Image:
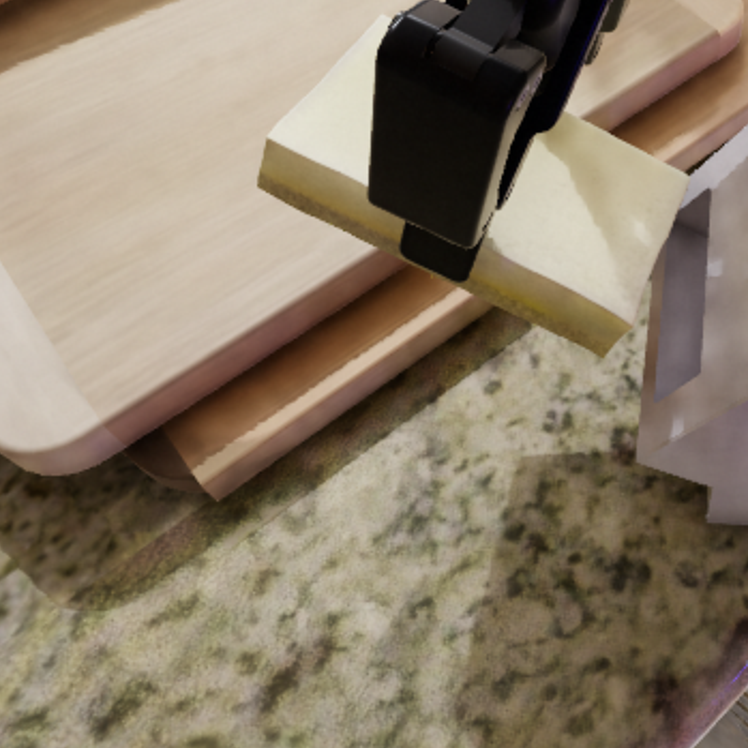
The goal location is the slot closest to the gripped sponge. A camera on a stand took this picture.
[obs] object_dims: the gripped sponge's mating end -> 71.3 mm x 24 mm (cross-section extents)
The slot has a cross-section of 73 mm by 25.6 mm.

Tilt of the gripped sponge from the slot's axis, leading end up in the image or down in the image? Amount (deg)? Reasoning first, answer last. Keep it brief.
Leading end at (653, 263)
50 mm back along its center line: (512, 191)
If it were straight, that would be at (513, 201)
The difference has a component of 8.9 px up in the image
At about 3.27 px/mm, that's 8.9 / 3.27 = 2.7 mm
Its tail end leans asin(2.7 / 50) = 3° that way, so its leading end points down in the image
Final answer: 3° down
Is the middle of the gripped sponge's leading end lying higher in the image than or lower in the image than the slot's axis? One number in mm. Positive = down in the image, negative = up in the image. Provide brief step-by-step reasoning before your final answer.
Leading end at (653, 263), slot at (683, 288)
Gap along the axis ≈ 11.0 mm
Pushed straight in, it lands at (681, 276)
Its miss has a component of 10.0 px up in the image
Scale that way ≈ 3.09 px/mm
Offset = 10.0 / 3.09 = 3.2 mm
Final answer: -3.2
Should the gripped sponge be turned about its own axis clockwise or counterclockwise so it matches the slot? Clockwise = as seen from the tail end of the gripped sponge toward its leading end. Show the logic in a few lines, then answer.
Across its leading end, its midline runs from (622, 343) to (679, 196)
Matched to the slot, that would run from (619, 347) to (682, 192)
So it's rolled about 3° counterclockwise
Final answer: clockwise
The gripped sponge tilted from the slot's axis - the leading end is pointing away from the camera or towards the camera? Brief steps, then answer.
If it were straight, the gripped sponge would be seen about 65° from end-on
It's seen about 84° from end-on
Its tail end leans 84 - 65 = 19° away from the camera, so its leading end points towards the camera
Final answer: towards
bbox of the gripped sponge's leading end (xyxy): [608, 175, 693, 363]
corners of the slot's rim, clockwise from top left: (668, 219), (711, 182), (702, 374), (653, 404)
